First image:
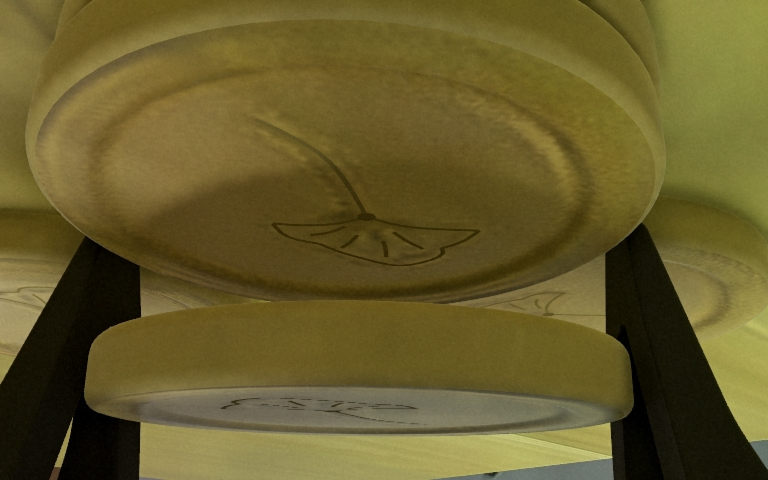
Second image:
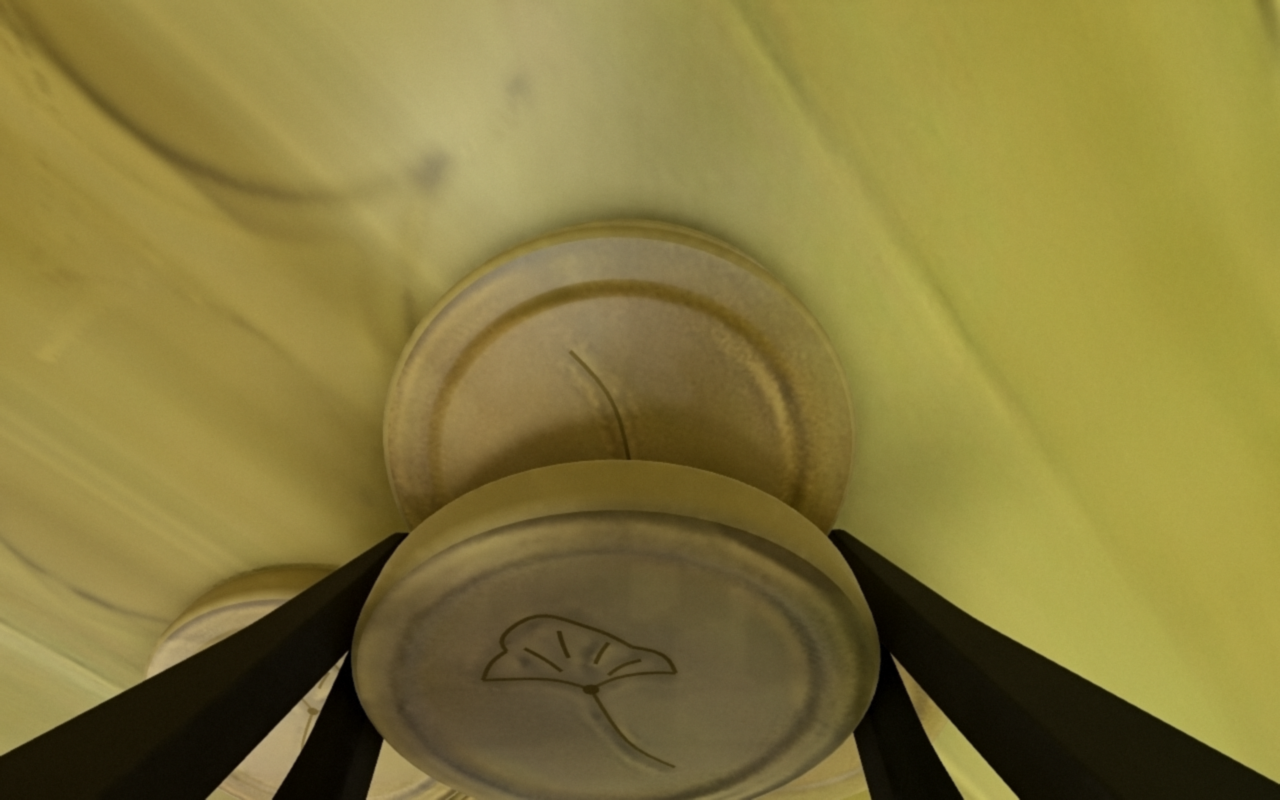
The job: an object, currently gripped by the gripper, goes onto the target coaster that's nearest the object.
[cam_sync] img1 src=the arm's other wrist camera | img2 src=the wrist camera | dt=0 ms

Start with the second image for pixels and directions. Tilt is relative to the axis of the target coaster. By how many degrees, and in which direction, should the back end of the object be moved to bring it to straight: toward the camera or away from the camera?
6.4°, toward the camera
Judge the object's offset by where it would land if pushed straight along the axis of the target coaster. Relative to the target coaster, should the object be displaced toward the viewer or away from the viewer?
Toward the viewer
